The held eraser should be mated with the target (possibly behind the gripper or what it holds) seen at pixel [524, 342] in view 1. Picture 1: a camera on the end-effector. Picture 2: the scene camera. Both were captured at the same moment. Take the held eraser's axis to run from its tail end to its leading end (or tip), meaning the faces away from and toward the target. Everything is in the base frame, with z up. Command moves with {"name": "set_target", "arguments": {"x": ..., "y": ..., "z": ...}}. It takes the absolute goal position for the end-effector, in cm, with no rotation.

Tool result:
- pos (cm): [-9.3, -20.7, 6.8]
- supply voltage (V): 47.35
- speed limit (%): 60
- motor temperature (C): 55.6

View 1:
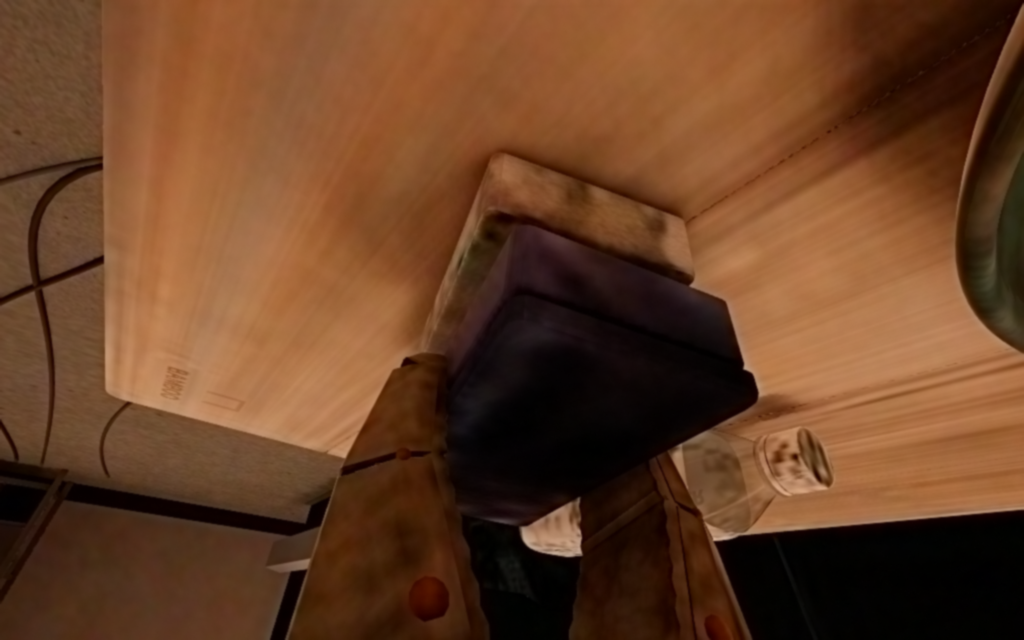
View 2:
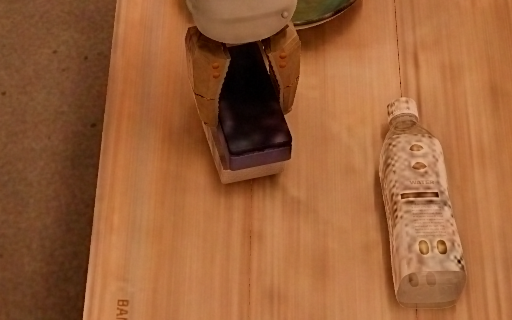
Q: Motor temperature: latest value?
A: 55.6 C
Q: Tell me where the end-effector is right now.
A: [-9.3, -20.7, 6.8]
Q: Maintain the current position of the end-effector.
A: {"name": "set_target", "arguments": {"x": -9.3, "y": -20.7, "z": 6.8}}
